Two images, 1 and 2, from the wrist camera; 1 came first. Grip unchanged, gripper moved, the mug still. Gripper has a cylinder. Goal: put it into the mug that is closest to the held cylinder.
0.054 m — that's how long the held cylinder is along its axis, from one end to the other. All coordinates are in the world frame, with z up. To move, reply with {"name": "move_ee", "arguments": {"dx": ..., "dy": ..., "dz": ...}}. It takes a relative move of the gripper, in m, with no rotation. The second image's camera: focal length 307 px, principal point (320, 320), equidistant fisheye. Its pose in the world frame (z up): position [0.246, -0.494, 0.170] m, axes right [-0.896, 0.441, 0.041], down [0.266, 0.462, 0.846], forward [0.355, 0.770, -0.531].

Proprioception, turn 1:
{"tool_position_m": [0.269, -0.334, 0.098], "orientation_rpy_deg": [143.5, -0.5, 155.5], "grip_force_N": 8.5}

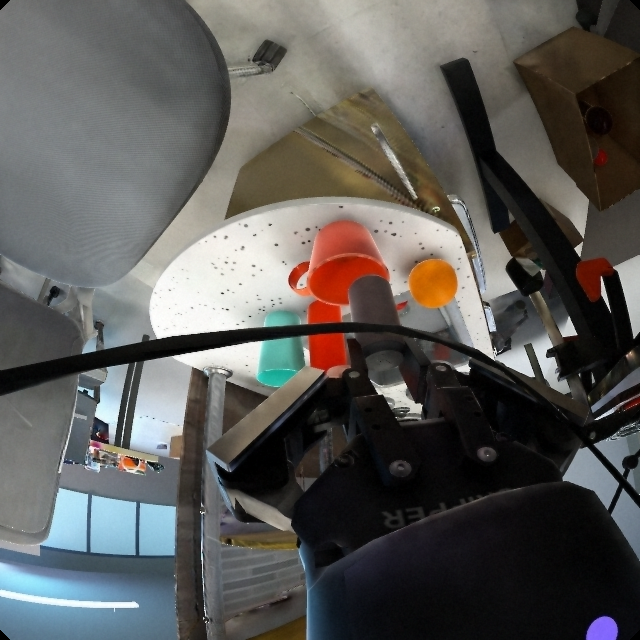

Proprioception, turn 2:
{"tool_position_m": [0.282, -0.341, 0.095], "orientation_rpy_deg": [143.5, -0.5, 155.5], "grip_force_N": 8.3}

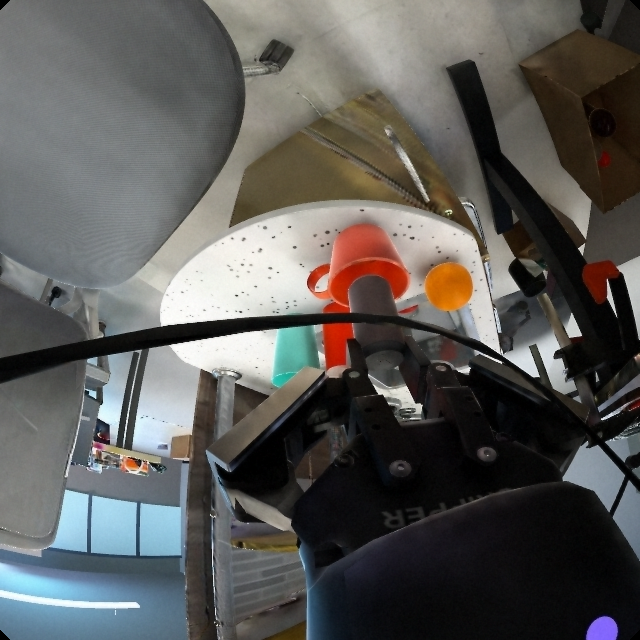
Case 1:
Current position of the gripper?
[0.282, -0.341, 0.095]

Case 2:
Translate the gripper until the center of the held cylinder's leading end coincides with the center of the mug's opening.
{"name": "move_ee", "arguments": {"dx": 0.003, "dy": 0.014, "dz": -0.011}}

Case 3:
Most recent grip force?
8.3 N

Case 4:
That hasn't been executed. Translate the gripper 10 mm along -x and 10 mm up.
{"name": "move_ee", "arguments": {"dx": -0.010, "dy": 0.000, "dz": 0.010}}
